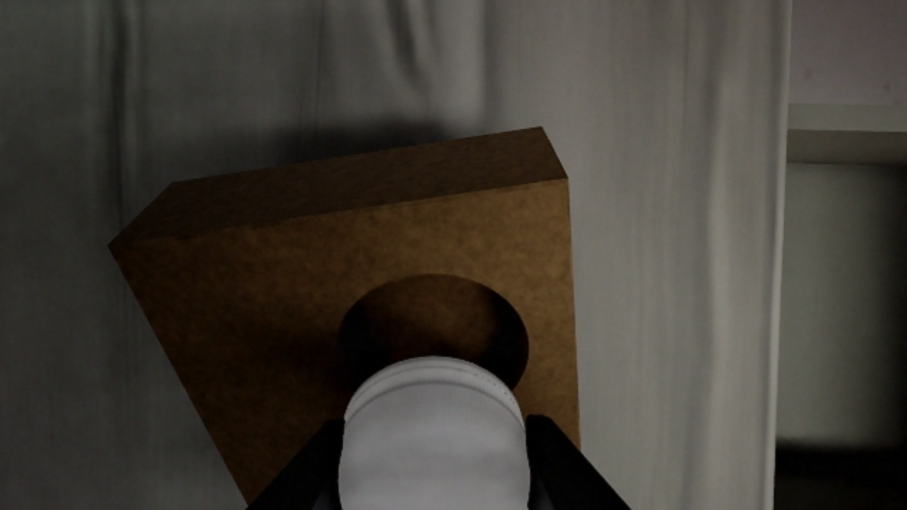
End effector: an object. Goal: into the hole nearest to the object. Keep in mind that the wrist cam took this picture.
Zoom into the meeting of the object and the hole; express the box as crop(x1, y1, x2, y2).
crop(200, 150, 560, 510)
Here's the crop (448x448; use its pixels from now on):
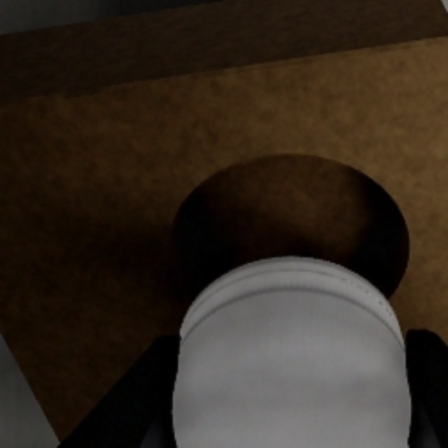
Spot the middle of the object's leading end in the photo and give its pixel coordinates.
(290, 348)
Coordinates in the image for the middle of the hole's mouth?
(289, 255)
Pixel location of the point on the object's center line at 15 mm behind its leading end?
(290, 430)
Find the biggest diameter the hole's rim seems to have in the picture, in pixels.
242 px
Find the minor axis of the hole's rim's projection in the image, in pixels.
185 px
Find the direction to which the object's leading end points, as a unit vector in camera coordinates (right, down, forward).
[-0.03, -0.41, 0.91]
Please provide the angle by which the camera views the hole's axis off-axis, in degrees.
40.9 deg
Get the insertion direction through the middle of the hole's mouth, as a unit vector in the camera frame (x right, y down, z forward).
[-0.02, -0.51, 0.86]
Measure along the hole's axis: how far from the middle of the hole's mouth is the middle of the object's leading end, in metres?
0.0088 m
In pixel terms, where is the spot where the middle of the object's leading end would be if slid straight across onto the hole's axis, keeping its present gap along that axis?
(289, 297)
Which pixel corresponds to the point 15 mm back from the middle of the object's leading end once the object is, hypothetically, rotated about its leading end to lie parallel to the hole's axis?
(289, 440)
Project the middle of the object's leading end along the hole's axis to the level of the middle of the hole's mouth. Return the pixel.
(291, 304)
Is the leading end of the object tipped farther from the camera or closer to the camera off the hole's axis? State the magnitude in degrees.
farther, 6.5 deg
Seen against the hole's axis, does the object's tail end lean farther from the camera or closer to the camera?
closer
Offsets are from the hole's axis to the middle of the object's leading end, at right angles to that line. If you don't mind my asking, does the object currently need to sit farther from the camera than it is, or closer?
closer
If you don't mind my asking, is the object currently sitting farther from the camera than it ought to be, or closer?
farther
